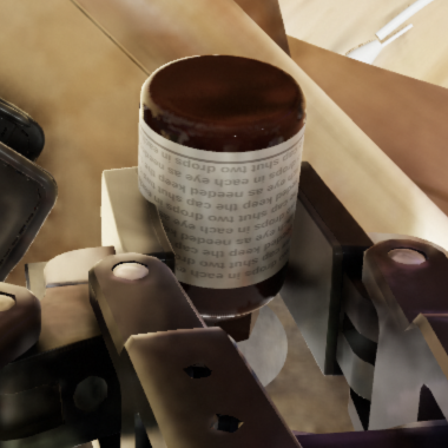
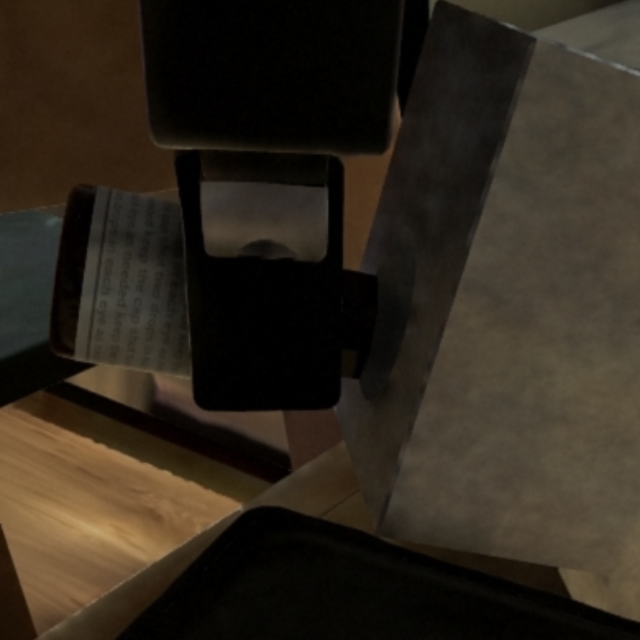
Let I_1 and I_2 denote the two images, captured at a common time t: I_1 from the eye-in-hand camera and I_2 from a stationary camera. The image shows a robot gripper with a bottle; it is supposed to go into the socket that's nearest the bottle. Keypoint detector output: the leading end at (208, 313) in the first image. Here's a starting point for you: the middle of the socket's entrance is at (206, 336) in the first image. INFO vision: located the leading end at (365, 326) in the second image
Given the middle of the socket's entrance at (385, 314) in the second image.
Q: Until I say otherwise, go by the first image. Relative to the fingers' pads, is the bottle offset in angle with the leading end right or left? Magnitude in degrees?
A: Right, 1°

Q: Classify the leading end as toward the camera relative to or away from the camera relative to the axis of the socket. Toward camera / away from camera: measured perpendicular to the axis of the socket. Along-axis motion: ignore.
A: Away

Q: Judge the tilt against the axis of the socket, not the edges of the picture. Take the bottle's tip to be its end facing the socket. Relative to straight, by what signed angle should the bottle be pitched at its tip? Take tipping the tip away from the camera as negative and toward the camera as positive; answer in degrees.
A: -3°

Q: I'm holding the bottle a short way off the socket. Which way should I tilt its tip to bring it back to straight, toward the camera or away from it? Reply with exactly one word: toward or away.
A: away

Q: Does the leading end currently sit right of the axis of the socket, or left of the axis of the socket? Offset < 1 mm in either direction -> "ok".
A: ok
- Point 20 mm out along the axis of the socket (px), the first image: (212, 253)
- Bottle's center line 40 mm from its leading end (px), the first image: (221, 125)
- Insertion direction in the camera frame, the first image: [0.02, 0.84, 0.54]
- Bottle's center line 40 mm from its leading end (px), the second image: (108, 277)
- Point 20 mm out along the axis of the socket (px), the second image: (264, 283)
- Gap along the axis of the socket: 2.5 mm
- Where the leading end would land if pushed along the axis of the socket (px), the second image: (379, 329)
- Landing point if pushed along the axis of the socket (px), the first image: (207, 323)

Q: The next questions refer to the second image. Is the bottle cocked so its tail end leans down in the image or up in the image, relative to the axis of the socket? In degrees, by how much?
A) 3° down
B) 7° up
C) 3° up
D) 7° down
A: A

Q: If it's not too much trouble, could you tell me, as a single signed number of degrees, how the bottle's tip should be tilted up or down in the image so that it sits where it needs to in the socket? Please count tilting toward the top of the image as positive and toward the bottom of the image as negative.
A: -3°
